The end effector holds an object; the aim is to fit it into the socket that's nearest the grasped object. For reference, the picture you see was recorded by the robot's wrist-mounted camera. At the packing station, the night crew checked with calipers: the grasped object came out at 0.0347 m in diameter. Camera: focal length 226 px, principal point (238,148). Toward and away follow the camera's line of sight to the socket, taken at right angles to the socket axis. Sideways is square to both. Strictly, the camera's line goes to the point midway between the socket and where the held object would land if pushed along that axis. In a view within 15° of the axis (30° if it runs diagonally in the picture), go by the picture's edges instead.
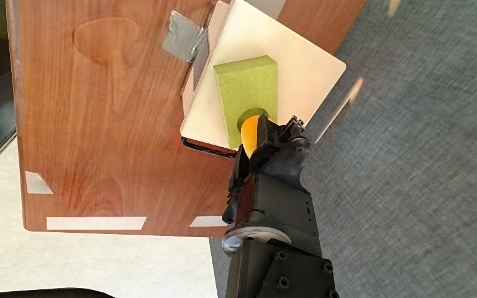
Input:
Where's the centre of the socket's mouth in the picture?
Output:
(253,123)

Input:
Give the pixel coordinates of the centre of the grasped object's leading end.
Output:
(258,130)

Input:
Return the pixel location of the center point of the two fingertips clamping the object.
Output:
(260,136)

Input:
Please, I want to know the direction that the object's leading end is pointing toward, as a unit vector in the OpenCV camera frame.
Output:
[0.08, -0.62, 0.78]

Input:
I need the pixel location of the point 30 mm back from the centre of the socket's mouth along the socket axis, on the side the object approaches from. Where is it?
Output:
(263,139)

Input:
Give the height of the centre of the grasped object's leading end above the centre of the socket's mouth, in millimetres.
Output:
15.2 mm

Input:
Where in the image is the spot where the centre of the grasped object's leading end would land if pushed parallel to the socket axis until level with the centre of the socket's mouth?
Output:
(254,122)

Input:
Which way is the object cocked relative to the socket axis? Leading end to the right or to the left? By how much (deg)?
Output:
right, 17 degrees

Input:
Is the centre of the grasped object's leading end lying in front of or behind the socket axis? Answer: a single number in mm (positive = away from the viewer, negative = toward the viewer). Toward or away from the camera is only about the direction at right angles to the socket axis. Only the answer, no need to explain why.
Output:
0.0

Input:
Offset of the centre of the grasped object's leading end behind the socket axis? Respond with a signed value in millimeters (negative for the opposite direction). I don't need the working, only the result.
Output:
0.0
